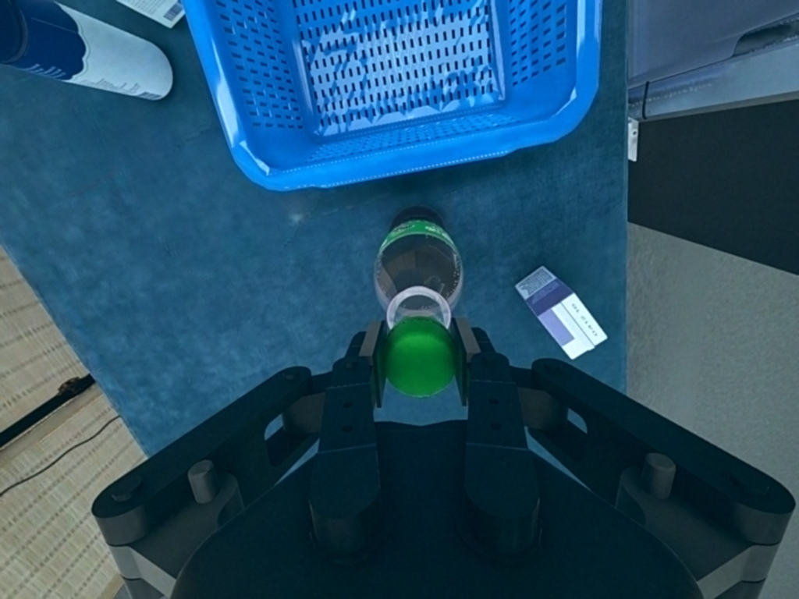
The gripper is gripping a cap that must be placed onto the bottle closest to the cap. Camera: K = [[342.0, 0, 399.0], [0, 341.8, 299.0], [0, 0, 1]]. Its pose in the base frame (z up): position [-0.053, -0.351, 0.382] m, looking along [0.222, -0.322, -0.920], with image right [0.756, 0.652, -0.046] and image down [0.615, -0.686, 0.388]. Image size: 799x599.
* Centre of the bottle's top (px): (418, 332)
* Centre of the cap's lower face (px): (419, 347)
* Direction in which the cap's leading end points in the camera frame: [0.03, -0.32, 0.95]
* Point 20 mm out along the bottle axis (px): (419, 355)
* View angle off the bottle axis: 28.4°
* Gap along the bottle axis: 11.1 mm
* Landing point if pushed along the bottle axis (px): (418, 335)

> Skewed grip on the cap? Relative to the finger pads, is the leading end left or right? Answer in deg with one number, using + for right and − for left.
-0.6

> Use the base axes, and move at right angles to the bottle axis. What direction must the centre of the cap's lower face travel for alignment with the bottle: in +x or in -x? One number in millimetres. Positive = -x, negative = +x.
+1.1

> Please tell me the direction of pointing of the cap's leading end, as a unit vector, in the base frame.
[0.04, -0.07, -1.00]

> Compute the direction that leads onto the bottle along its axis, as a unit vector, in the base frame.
[0.00, 0.00, -1.00]

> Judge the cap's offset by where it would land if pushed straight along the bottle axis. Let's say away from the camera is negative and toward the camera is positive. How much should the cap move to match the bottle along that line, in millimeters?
+1.6 mm
